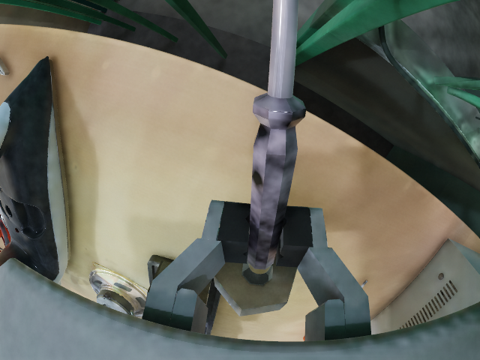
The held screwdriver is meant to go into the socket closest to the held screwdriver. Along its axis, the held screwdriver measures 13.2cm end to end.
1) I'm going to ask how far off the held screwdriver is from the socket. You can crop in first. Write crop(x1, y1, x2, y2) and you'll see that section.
crop(190, 200, 310, 320)
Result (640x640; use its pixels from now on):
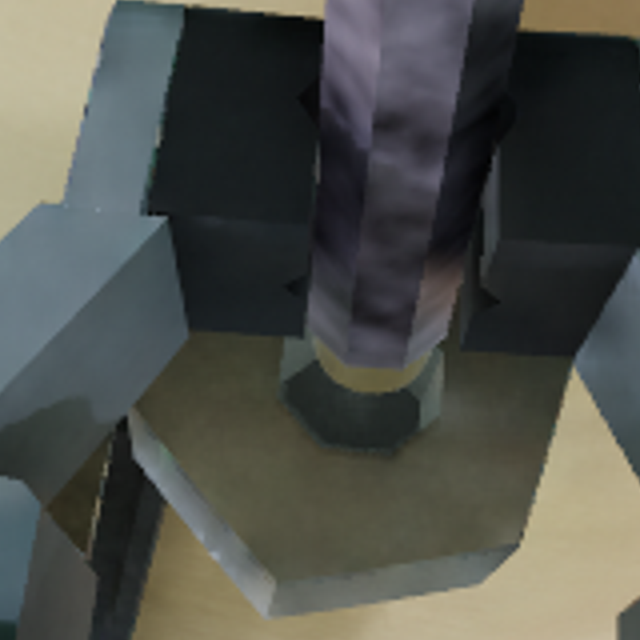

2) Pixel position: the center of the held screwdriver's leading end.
(372, 346)

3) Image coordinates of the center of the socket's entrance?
(361, 376)

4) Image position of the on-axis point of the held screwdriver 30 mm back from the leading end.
(405, 126)

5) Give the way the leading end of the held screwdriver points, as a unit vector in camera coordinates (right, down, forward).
[0.00, 0.78, 0.63]

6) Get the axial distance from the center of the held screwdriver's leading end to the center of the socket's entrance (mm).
8.7 mm

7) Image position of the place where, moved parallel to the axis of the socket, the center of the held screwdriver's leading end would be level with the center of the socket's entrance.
(360, 382)

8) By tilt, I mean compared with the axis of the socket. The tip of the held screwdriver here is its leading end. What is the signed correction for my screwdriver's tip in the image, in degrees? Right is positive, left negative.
-4.4°

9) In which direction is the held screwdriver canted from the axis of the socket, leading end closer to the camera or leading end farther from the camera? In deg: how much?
closer, 4.5 degrees

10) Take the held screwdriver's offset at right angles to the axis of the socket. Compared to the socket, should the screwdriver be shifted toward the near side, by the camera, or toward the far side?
Toward the far side, 0.7 mm.
